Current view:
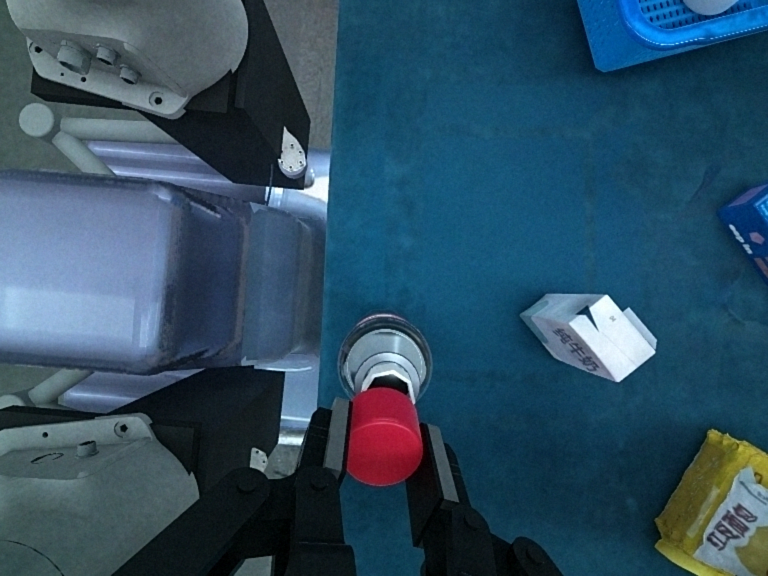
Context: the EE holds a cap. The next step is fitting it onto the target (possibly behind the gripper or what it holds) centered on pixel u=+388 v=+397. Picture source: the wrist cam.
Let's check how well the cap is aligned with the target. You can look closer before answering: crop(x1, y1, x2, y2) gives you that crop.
crop(300, 330, 450, 480)
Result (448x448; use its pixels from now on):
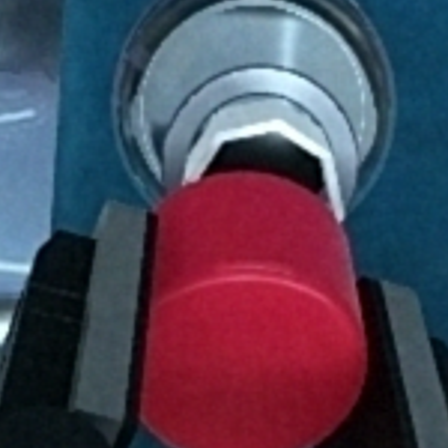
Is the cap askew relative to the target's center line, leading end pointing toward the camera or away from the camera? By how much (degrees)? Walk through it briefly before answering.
If it were straight, the cap would be seen about 19° from end-on
It's seen about 37° from end-on
Its rear end leans 37 - 19 = 18° away from the camera, so its leading end points toward the camera
Answer: toward, 18 deg
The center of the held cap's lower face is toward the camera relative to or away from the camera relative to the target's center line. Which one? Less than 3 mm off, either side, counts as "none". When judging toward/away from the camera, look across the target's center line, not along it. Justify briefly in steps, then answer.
Leading end at (241, 266), target at (263, 200)
Gap along the axis ≈ 15.7 mm
Pushed straight on, it lands at (240, 231)
Its miss has a component of 28.8 px away from the camera
Scale that way ≈ 6.59 px/mm
Offset = 28.8 / 6.59 = 4.4 mm
Answer: away
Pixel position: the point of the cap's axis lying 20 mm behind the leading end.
(244, 373)
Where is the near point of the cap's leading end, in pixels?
(234, 171)
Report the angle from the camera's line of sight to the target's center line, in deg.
16 deg
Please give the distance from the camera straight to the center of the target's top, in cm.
17.7 cm
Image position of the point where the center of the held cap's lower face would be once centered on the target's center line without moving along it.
(266, 232)
